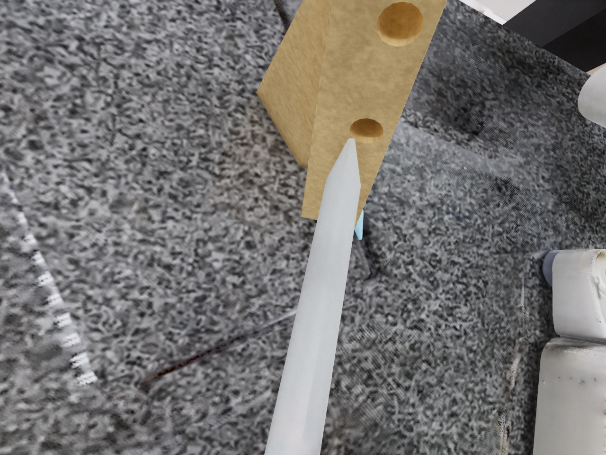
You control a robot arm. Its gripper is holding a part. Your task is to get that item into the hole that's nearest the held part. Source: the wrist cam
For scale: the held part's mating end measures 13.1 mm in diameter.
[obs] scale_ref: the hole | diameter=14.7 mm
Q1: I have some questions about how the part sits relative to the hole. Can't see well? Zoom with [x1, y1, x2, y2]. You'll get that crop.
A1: [230, 0, 480, 250]
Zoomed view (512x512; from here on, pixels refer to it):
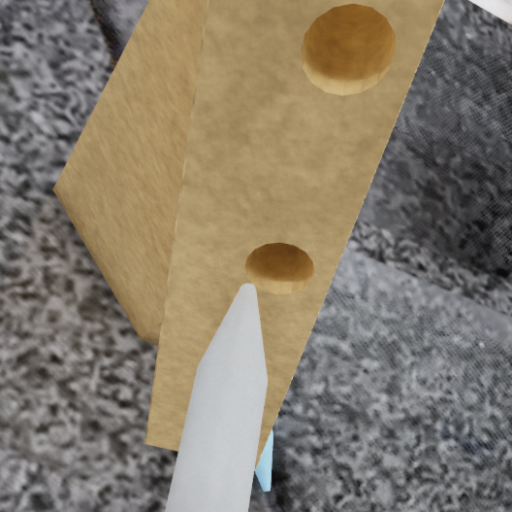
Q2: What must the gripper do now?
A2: Move the part 5.5 mm right and 9.0 mm farther from the camera. Then slide it straight in.
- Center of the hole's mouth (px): [279, 269]
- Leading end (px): [248, 288]
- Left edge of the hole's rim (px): [244, 264]
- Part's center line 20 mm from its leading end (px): [233, 369]
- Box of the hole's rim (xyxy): [245, 242, 313, 294]
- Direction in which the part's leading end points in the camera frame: [0.20, -0.85, 0.48]
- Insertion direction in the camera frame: [0.21, -0.84, 0.50]
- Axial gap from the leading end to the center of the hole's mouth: 15.9 mm
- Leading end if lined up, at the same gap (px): [270, 324]
